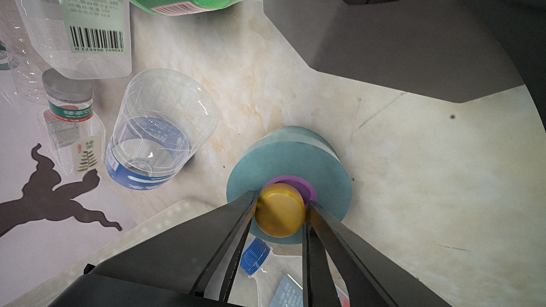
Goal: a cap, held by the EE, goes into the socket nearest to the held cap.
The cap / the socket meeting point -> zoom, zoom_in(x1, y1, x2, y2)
zoom_in(220, 140, 330, 250)
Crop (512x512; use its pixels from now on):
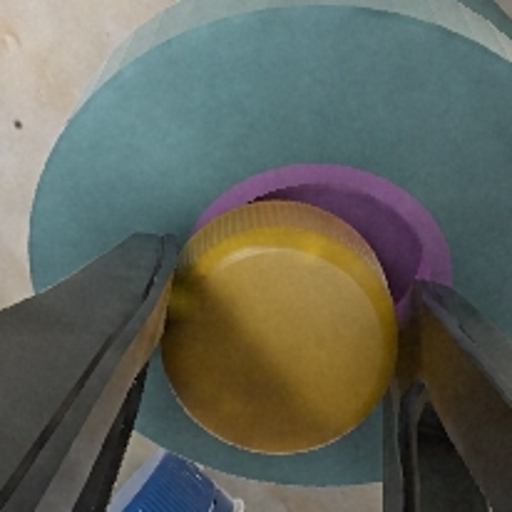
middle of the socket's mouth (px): (315, 280)
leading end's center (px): (276, 308)
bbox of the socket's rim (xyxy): [204, 184, 429, 368]
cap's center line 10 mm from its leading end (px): (279, 343)
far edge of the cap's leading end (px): (279, 413)
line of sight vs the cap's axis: 24°
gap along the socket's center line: 5 mm
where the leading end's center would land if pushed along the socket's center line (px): (277, 283)
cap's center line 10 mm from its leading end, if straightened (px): (274, 363)
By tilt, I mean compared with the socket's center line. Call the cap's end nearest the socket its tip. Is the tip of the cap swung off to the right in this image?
No.
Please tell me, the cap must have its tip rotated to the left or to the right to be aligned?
To the right.
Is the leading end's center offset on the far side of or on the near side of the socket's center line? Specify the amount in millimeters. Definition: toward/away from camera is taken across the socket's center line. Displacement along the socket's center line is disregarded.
far side, 1 mm
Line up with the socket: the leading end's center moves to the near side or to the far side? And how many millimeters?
near side, 1 mm
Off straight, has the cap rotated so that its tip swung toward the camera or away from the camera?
Away from the camera
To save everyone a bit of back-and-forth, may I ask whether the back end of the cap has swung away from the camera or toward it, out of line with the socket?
Toward
